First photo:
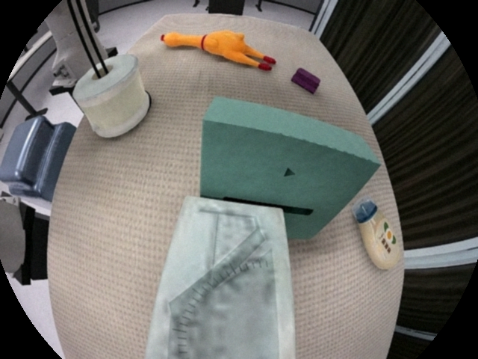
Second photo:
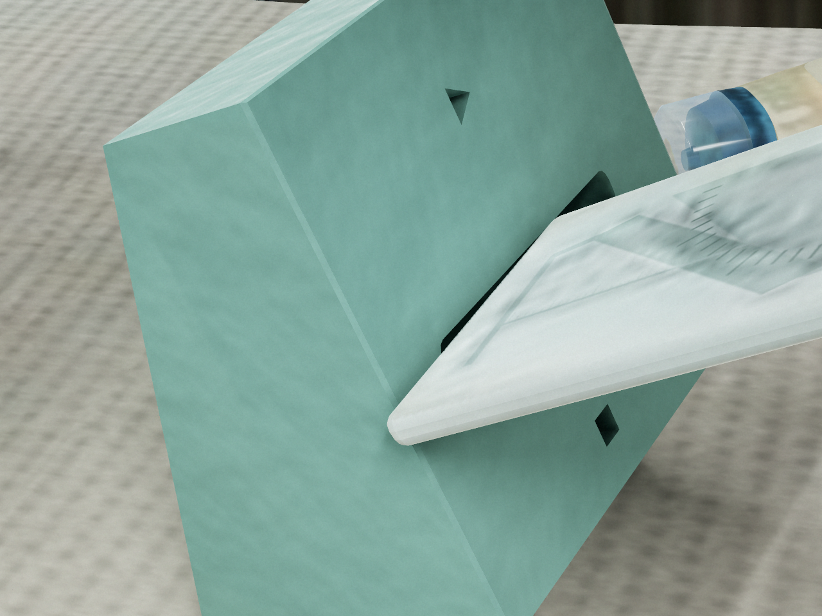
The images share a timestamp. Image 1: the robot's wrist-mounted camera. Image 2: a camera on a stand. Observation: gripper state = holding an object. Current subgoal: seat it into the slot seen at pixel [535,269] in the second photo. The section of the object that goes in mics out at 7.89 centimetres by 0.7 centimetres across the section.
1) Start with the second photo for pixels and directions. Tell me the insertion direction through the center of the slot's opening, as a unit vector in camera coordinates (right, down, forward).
[-0.77, 0.14, 0.63]
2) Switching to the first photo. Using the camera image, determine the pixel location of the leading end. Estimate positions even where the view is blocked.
(234,203)
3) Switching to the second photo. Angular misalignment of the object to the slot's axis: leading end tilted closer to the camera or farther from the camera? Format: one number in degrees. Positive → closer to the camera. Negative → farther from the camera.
-3
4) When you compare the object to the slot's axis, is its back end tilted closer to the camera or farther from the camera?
closer
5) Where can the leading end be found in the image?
(479,325)
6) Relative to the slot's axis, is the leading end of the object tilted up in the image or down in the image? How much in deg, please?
down, 5°
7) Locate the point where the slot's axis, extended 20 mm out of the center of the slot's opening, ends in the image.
(611,254)
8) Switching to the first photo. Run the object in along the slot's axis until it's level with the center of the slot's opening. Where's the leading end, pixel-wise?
(235,199)
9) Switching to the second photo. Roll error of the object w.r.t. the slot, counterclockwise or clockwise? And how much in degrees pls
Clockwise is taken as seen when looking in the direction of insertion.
counterclockwise, 2°
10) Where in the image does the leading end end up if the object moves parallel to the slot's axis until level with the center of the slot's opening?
(463,328)
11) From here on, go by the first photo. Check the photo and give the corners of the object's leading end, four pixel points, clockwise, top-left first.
(186,193), (282,207), (280,212), (186,199)
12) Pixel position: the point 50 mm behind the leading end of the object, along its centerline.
(228,263)
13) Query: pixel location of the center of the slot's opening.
(270,207)
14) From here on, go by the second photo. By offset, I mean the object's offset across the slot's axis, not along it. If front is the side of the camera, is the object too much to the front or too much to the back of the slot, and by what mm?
Too much to the front, 30 mm.
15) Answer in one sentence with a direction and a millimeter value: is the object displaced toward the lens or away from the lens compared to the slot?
It is displaced 30 mm toward the lens.
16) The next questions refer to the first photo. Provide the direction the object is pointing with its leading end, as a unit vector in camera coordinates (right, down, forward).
[0.06, -0.64, 0.77]
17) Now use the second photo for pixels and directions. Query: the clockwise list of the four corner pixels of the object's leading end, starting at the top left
(551,217), (566,241), (396,450), (378,423)
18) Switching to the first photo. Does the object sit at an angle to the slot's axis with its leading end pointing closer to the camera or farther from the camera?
farther
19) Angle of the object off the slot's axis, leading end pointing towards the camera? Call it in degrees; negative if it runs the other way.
-6
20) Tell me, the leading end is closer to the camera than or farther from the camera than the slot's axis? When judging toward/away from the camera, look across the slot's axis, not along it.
closer
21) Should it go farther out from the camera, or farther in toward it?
Farther out from the camera, 10 mm.
